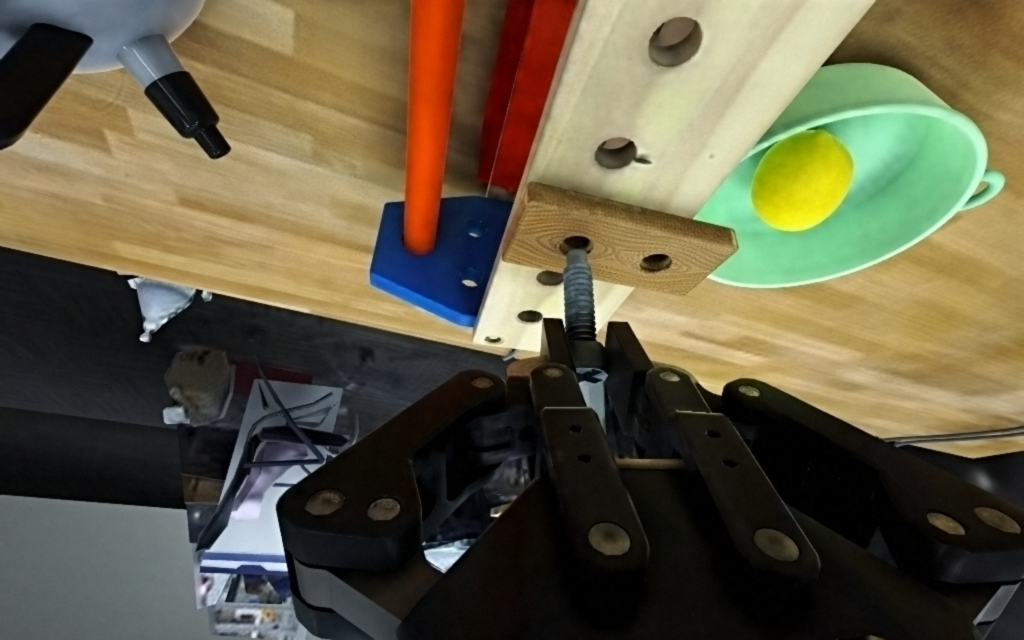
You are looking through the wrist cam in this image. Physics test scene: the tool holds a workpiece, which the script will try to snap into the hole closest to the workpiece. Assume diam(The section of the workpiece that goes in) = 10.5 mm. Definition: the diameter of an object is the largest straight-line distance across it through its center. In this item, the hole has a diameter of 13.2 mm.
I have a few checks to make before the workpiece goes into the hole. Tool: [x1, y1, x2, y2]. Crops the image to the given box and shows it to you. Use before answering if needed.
[530, 160, 690, 320]
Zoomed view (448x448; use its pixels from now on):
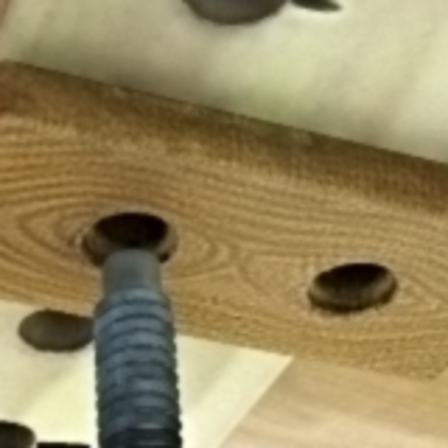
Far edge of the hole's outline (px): [130, 270]
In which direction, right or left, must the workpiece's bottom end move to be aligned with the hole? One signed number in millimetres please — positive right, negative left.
-0.1
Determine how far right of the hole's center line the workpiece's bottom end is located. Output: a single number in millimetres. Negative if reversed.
0.1
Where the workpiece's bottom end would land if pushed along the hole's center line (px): [129, 233]
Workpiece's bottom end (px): [130, 264]
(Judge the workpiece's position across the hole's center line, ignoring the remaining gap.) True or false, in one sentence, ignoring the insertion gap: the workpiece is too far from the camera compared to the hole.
False, it is not too far from the camera.
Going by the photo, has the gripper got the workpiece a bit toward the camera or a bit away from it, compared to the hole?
A bit toward the camera, 2.3 mm.
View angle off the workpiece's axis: 54°
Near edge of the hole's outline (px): [128, 214]
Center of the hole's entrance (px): [129, 243]
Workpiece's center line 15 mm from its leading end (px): [135, 354]
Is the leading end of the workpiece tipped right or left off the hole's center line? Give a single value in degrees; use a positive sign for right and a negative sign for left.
-1
